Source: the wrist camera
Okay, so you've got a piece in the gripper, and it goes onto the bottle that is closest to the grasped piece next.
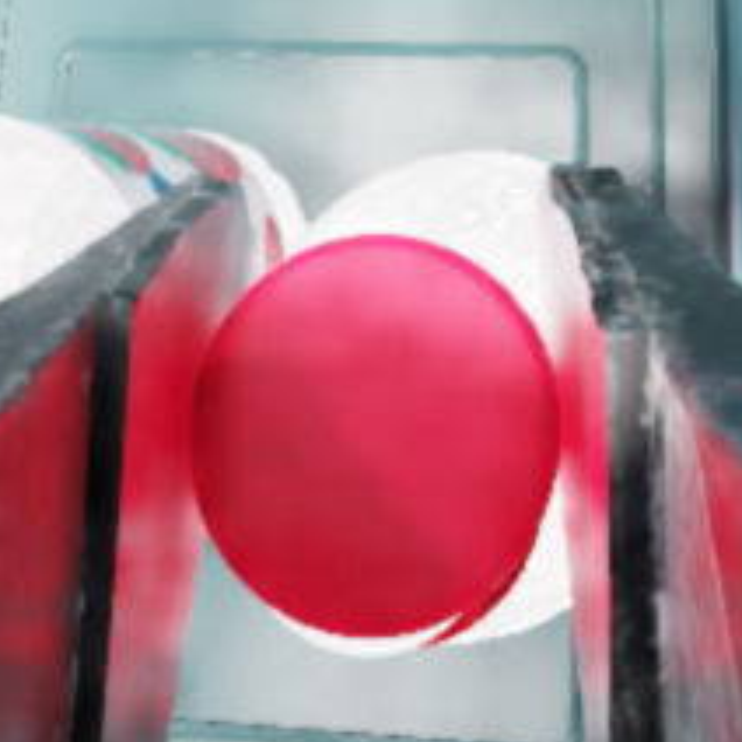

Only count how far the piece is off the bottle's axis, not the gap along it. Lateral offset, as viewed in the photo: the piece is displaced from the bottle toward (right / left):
Right
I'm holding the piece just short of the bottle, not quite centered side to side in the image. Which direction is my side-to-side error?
Rightward.
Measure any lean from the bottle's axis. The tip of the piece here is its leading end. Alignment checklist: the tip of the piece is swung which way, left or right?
left
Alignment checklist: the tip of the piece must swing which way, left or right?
right
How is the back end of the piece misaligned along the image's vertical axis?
Tilted up
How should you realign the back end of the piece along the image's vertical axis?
Tilt it down
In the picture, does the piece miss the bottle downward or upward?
It misses upward in the picture.
